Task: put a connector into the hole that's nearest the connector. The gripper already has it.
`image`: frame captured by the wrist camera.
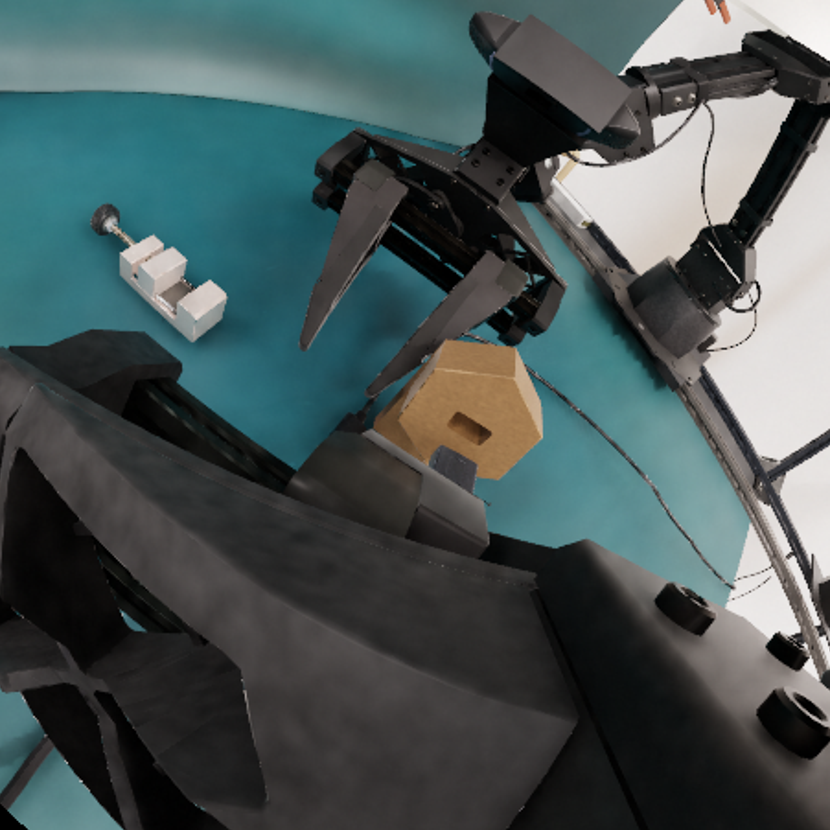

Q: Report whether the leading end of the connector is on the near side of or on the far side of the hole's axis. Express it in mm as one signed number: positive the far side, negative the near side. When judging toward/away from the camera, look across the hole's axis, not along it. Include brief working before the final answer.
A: Leading end at [454, 459], hole at [469, 429]
Gap along the axis ≈ 21.5 mm
Pushed straight in, it lands at [461, 427]
Its miss has a component of 0.4 px to the near side
Scale that way ≈ 1.87 px/mm
Offset = 0.4 / 1.87 = 0.2 mm
Final answer: -0.2
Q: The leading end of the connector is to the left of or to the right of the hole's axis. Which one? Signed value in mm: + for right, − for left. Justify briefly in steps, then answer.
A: Leading end at [454, 459], hole at [469, 429]
Gap along the axis ≈ 21.5 mm
Pushed straight in, it lands at [461, 427]
Its miss has a component of 7.6 px left
Scale that way ≈ 2.33 px/mm
Offset = 7.6 / 2.33 = 3.3 mm
Final answer: -3.3
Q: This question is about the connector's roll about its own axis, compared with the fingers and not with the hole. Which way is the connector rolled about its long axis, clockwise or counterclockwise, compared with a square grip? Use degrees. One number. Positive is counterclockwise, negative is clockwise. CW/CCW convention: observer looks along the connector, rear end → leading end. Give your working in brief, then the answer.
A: Across its leading end, its midline runs from [435, 448] to [473, 469]
Square in the fingers, that would run from [435, 449] to [473, 469]
So it's rolled about 2° clockwise
Final answer: -2
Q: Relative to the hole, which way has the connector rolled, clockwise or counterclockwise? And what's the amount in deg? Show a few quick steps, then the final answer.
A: Across its leading end, its midline runs from [435, 448] to [473, 469]
Matched to the hole, that would run from [436, 448] to [473, 470]
So it's rolled about 2° counterclockwise
Final answer: 2° counterclockwise
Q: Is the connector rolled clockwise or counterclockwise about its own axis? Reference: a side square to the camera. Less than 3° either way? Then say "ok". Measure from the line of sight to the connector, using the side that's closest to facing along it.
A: clockwise
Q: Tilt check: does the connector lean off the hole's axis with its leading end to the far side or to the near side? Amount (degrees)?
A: 6° to the near side
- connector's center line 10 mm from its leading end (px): [449, 478]
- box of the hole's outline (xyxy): [444, 410, 493, 447]
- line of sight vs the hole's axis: 37°
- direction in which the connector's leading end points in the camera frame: [0.20, -0.54, 0.81]
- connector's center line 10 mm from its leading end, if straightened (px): [451, 476]
